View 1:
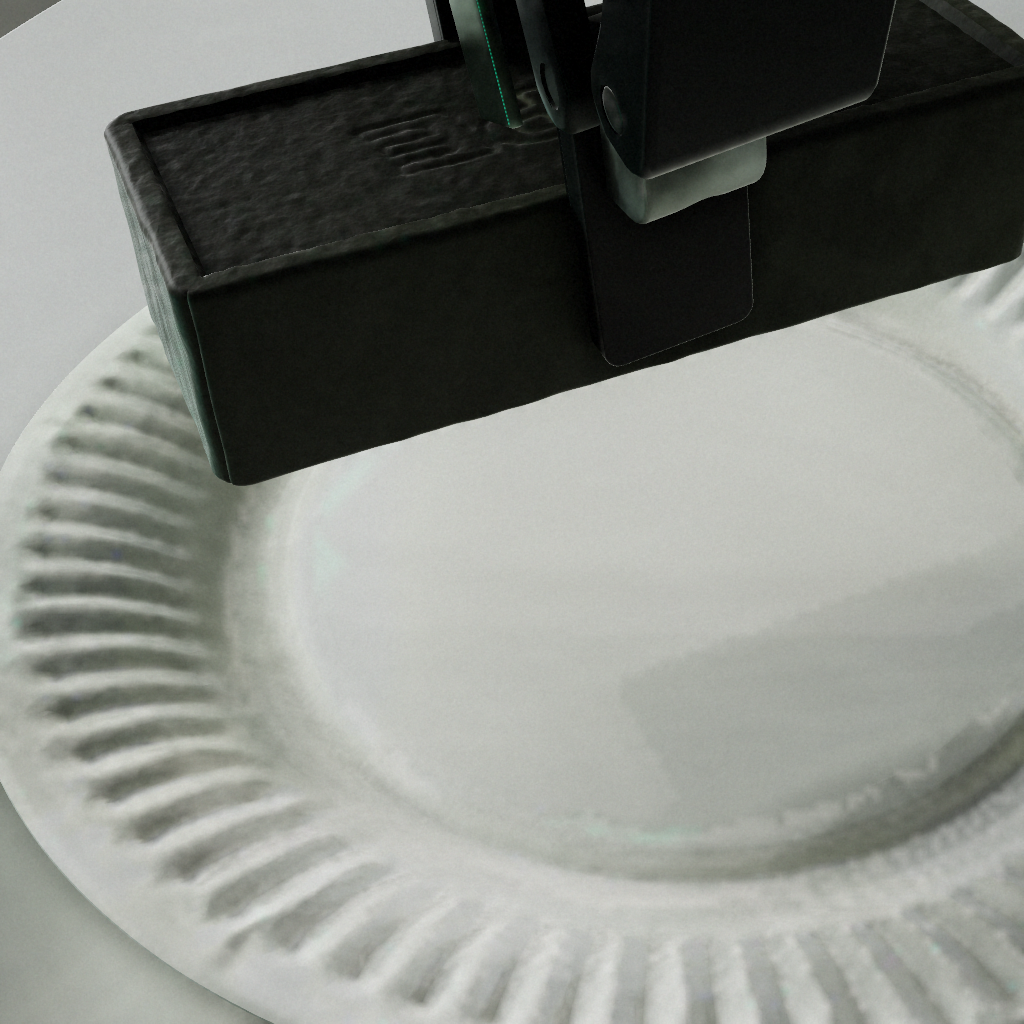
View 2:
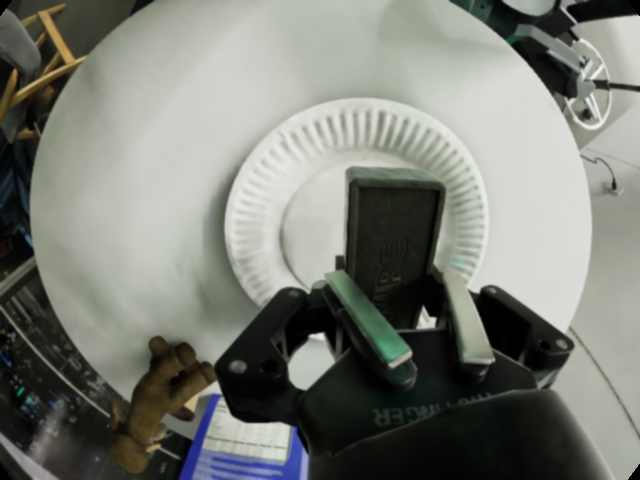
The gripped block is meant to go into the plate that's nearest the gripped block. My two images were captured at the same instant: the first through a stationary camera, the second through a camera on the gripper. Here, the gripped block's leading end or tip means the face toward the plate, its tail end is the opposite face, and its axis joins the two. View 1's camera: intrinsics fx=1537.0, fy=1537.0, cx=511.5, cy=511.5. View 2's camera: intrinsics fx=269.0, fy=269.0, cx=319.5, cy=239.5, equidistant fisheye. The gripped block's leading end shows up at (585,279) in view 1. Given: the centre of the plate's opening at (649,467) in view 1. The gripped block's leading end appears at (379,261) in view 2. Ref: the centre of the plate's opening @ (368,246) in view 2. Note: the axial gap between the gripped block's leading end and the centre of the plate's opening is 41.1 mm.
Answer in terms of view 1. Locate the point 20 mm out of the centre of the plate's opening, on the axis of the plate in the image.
(650,374)

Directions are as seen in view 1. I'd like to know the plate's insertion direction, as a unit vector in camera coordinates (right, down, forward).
[0.05, 0.73, 0.69]

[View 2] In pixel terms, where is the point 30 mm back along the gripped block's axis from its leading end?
(387,289)

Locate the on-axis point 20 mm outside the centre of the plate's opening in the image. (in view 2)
(372,259)

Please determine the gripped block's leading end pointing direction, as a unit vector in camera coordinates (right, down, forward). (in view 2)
[0.04, -0.45, 0.89]

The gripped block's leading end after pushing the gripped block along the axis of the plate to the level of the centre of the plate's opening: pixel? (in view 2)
(371,234)

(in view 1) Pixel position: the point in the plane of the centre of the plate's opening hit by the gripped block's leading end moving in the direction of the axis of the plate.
(588,480)

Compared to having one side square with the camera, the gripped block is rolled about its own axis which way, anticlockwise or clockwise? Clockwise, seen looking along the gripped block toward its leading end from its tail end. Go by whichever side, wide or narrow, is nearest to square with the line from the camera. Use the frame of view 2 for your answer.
Clockwise

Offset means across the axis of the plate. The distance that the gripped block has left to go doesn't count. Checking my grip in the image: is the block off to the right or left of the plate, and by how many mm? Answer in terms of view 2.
Right, 4.5 mm

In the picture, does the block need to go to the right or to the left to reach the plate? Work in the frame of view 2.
It needs to go to the left.

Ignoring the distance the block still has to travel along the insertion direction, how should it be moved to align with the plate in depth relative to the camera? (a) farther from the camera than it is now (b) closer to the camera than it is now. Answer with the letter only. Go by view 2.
a

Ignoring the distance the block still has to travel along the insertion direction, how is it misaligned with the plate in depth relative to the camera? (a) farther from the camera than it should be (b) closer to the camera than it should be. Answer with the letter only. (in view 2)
b

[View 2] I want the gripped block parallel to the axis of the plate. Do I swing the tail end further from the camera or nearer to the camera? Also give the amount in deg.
0 deg

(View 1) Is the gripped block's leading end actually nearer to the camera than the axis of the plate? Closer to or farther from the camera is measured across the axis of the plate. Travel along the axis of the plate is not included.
Yes

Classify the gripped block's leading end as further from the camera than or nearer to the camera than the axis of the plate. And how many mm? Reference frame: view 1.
Nearer, 3.5 mm
